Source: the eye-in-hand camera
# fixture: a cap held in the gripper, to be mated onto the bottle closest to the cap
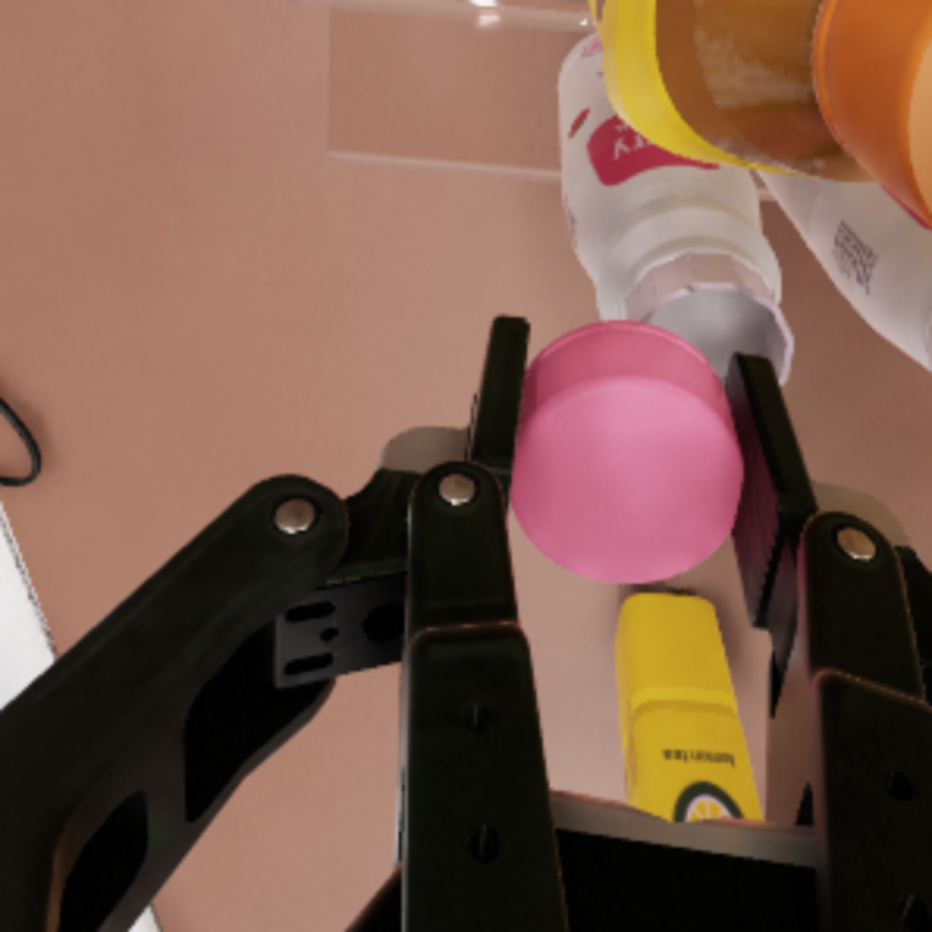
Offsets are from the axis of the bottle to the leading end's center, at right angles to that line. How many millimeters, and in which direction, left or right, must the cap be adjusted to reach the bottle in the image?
19.7 mm, right

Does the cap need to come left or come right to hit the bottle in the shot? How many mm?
Right, 19.7 mm

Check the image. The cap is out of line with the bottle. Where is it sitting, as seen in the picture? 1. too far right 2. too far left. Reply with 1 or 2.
2

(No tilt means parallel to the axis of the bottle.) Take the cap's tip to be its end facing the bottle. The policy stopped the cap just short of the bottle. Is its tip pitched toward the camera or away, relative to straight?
Its tip is pitched away from the camera.
